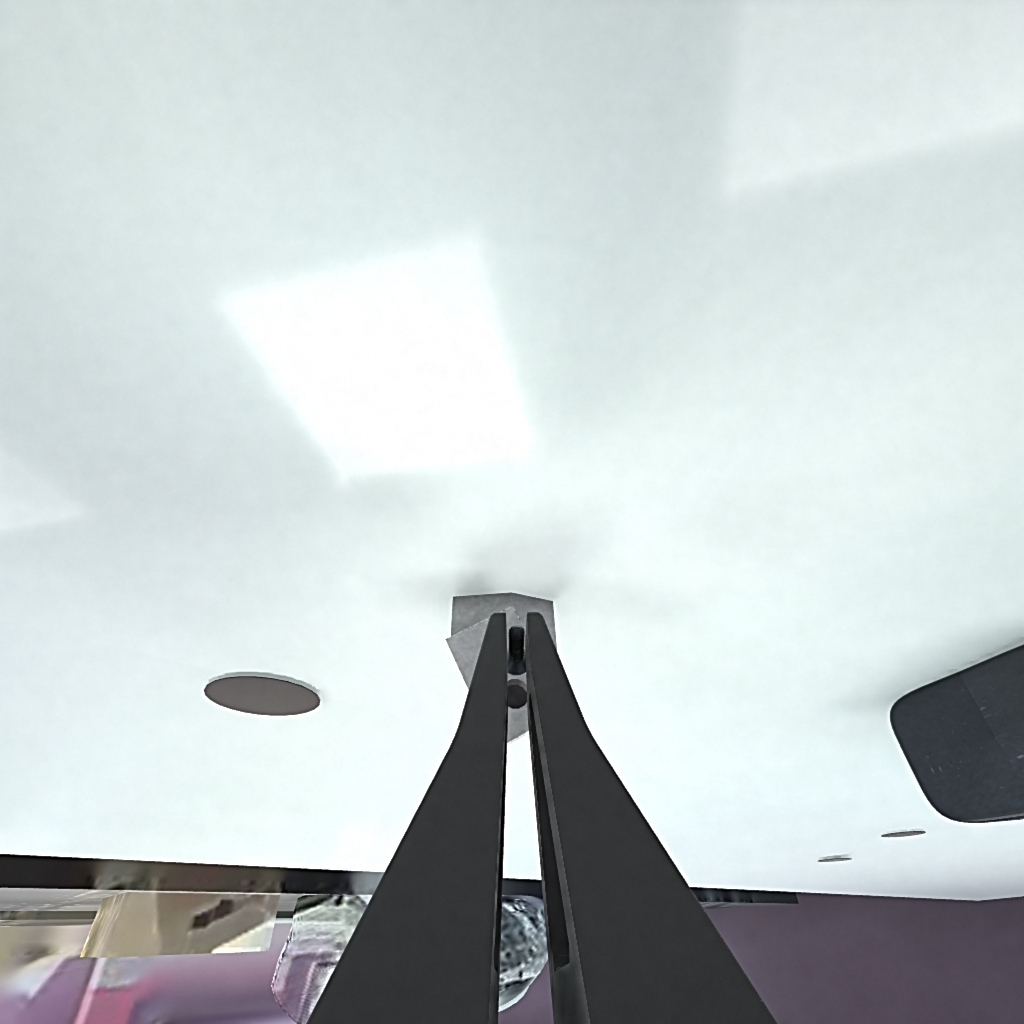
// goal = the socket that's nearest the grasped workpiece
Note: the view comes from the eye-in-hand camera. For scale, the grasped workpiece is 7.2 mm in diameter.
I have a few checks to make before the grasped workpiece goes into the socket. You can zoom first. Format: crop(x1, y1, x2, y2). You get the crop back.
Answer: crop(450, 610, 580, 740)
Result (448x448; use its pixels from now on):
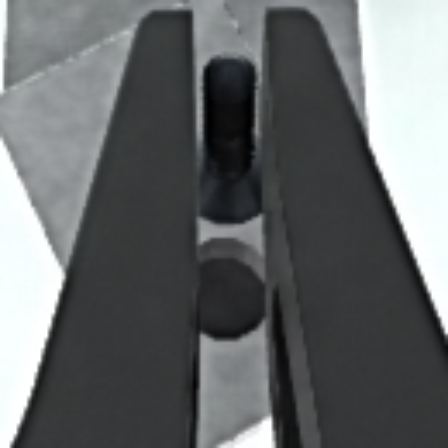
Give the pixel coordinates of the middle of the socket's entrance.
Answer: x=224, y=288
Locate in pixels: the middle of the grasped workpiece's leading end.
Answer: x=227, y=176
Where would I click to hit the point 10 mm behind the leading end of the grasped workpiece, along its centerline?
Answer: x=228, y=118
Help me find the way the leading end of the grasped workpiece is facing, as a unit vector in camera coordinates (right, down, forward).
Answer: [0.00, 0.61, 0.79]
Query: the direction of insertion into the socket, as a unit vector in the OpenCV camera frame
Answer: [-0.01, 0.45, 0.89]
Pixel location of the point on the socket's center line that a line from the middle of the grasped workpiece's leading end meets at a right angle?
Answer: x=232, y=220
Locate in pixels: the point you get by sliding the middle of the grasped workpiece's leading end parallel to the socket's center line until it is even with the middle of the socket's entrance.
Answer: x=220, y=252
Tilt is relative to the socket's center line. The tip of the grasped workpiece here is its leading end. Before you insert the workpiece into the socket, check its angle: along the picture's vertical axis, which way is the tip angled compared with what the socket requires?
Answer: Down
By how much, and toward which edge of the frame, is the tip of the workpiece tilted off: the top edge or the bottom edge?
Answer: 11° toward the bottom edge
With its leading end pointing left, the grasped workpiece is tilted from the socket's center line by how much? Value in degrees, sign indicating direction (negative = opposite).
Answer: 0
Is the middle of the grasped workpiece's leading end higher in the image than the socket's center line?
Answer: Yes
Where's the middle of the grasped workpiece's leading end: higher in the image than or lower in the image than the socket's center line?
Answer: Higher
